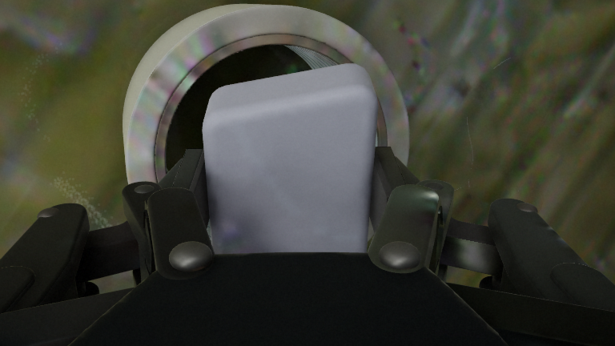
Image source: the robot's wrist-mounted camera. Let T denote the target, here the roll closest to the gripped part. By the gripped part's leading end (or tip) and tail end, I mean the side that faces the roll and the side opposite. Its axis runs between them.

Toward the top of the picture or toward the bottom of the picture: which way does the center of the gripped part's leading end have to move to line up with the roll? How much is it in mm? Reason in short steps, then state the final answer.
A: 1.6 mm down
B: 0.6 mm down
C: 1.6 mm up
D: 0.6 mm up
Leading end at (289, 169), roll at (277, 156)
Gap along the axis ≈ 15.3 mm
Pushed straight on, it lands at (277, 157)
Its miss has a component of 1.8 px toward the bottom of the picture
Scale that way ≈ 2.85 px/mm
Offset = 1.8 / 2.85 = 0.6 mm
=> D
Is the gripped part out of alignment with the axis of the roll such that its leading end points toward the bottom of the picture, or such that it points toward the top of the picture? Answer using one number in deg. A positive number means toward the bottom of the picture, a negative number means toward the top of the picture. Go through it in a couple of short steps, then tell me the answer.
Leading end at (289, 169)
20 mm back along its center line: (290, 202)
If it were straight, that would be at (308, 187)
The difference has a component of 15.4 px toward the bottom of the picture
At about 3.31 px/mm, that's 15.4 / 3.31 = 4.7 mm
Its tail end leans asin(4.7 / 20) = 14° that way, so its leading end points toward the top of the picture
=> -14
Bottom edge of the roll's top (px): (279, 289)
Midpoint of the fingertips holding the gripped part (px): (289, 171)
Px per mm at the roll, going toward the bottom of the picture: 2.9
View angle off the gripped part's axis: 29 degrees
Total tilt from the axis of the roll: 20 degrees
